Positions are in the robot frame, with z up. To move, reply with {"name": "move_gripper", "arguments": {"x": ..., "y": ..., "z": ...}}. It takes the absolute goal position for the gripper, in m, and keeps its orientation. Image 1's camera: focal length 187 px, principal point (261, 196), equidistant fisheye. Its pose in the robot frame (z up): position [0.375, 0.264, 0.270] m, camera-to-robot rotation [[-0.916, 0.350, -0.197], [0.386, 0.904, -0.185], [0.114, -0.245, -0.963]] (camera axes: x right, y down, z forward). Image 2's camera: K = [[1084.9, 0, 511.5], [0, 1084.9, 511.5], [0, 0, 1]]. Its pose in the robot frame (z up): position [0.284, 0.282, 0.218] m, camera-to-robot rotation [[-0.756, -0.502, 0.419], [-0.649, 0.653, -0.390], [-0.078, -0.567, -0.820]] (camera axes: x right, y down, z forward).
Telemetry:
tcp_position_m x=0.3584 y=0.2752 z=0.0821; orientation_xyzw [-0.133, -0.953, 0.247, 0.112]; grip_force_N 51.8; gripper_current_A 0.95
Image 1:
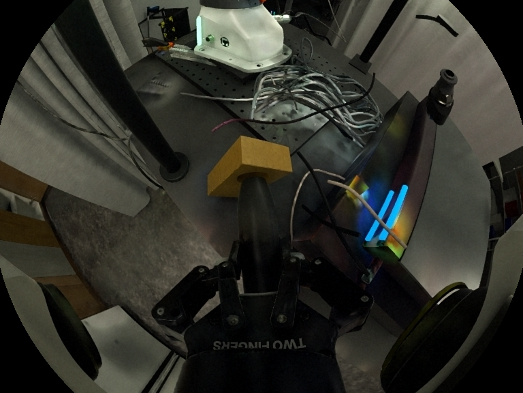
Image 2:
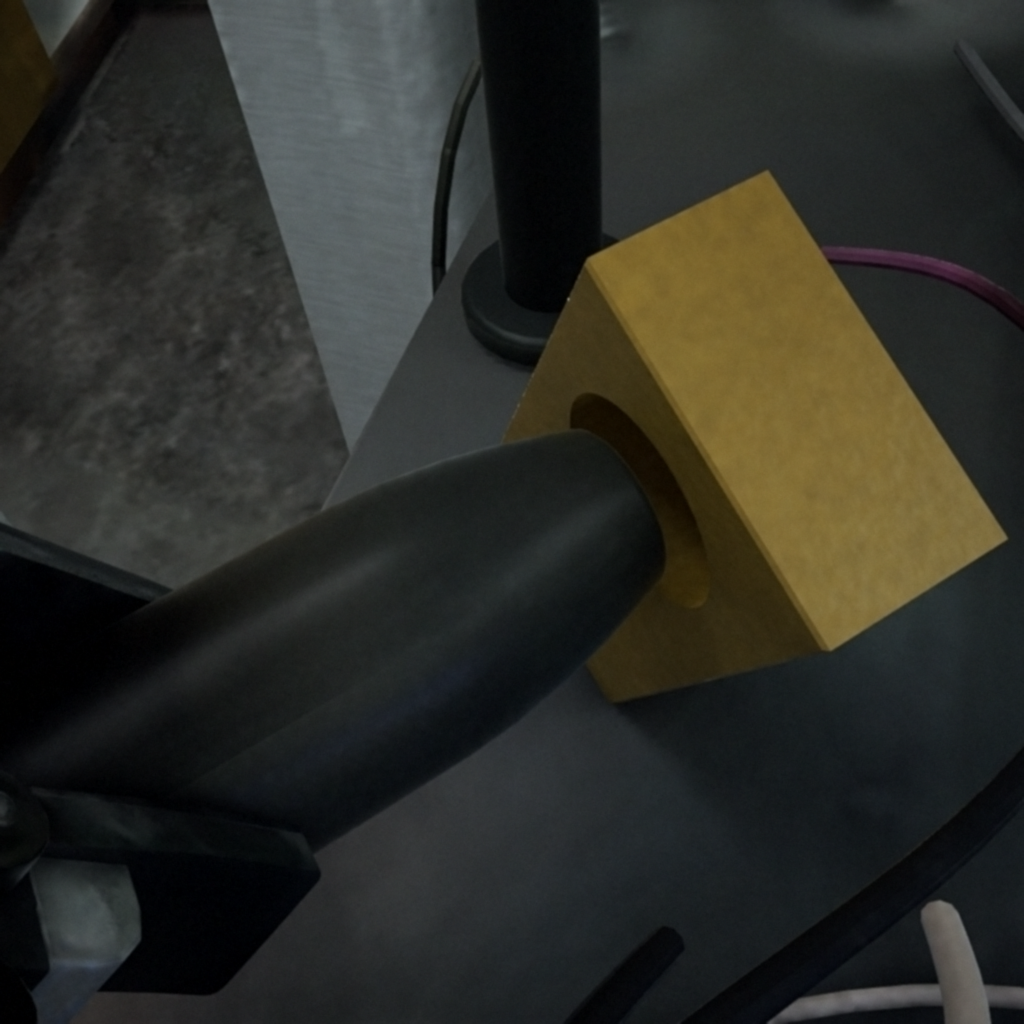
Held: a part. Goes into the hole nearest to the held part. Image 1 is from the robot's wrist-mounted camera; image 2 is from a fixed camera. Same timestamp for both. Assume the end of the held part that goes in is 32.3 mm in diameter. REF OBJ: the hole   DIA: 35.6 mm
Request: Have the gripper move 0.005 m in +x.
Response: {"name": "move_gripper", "arguments": {"x": 0.3634, "y": 0.2752, "z": 0.0821}}
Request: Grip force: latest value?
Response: 51.8 N
